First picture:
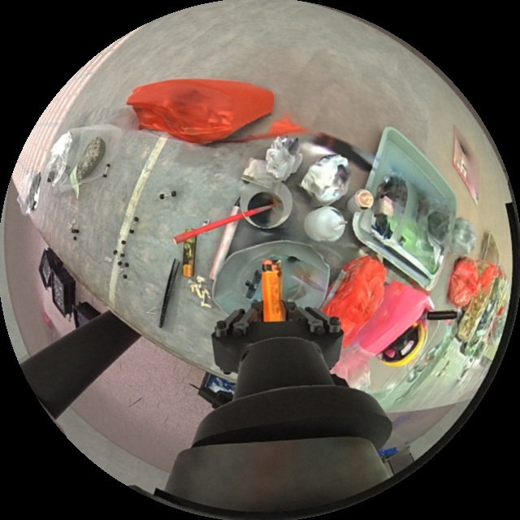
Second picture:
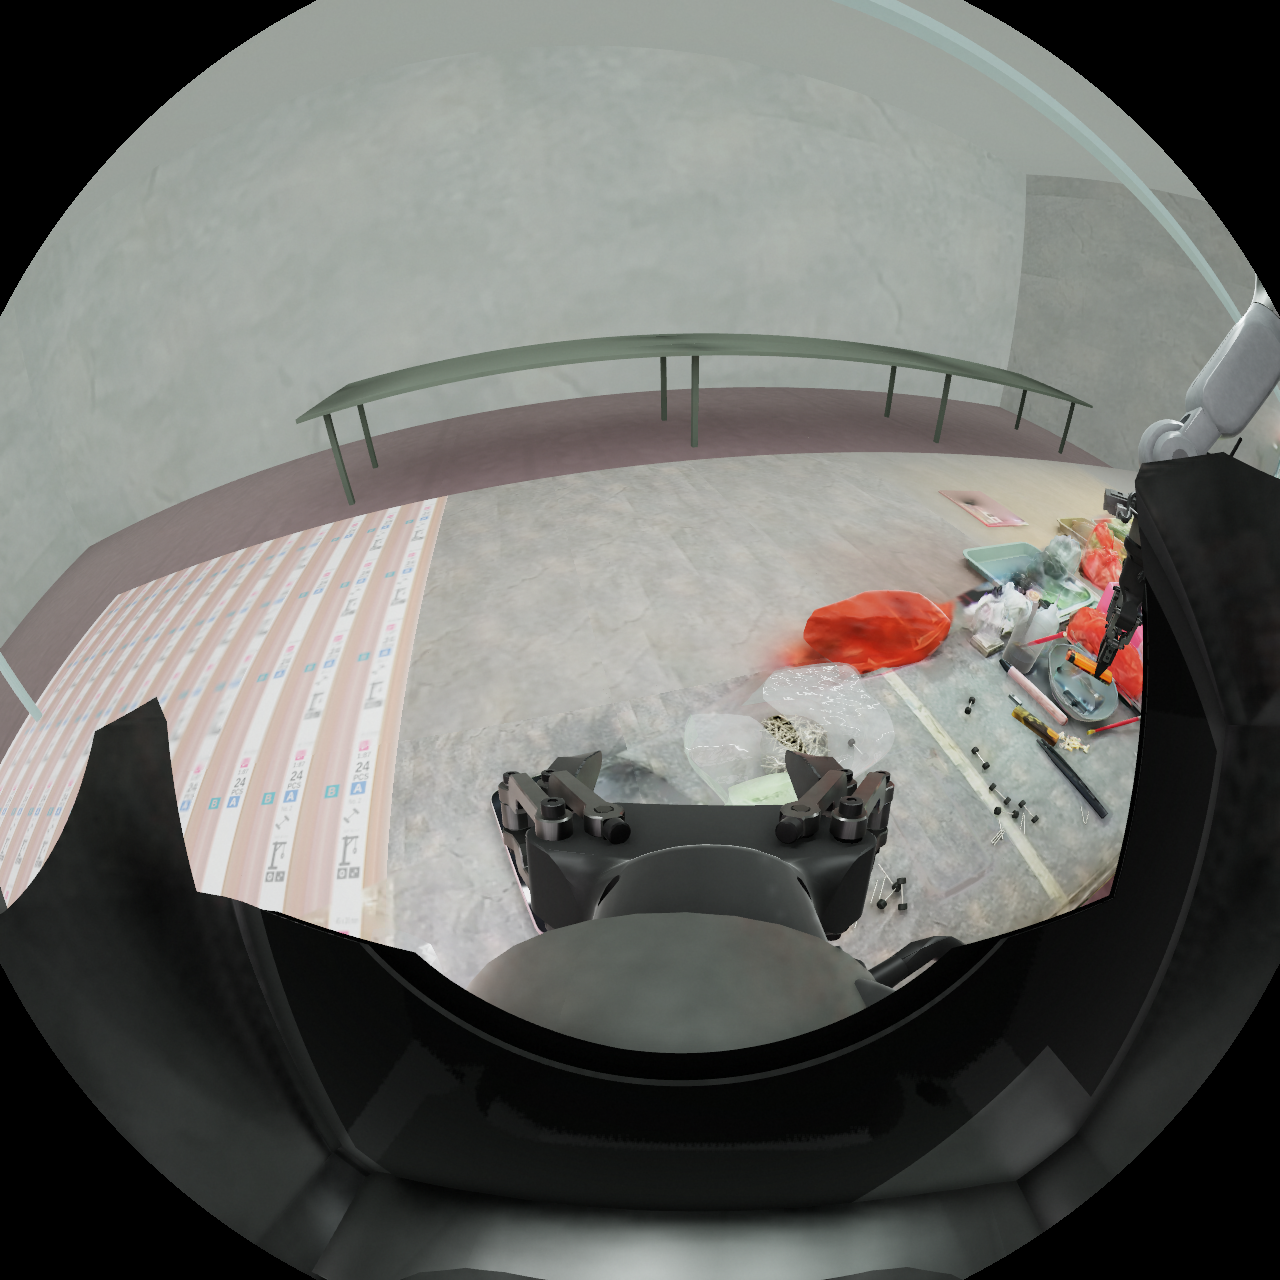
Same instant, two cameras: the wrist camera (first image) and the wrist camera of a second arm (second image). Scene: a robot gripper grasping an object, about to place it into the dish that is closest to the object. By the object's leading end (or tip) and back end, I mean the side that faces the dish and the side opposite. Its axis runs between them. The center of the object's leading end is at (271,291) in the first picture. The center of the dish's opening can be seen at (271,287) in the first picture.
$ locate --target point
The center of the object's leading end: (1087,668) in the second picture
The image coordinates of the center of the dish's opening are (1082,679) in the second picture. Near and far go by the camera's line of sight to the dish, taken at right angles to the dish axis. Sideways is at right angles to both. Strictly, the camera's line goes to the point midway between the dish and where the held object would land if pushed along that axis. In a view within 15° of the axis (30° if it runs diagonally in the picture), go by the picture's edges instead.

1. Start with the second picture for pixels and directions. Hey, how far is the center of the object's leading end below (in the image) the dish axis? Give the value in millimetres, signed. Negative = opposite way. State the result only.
-1
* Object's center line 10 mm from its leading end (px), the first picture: (272,293)
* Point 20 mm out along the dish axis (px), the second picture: (1088,669)
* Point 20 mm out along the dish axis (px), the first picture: (272,292)
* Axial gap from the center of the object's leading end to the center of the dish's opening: 20 mm
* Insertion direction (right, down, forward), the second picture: [0.04, 0.78, 0.63]
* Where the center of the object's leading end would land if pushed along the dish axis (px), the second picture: (1081,679)
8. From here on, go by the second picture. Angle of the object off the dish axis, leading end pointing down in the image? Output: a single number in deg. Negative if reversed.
0
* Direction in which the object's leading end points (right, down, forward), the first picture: [0.03, -0.15, 0.99]
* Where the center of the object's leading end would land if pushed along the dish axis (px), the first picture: (271,286)
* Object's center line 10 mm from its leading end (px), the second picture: (1091,663)
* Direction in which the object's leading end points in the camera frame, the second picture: [0.04, 0.77, 0.64]
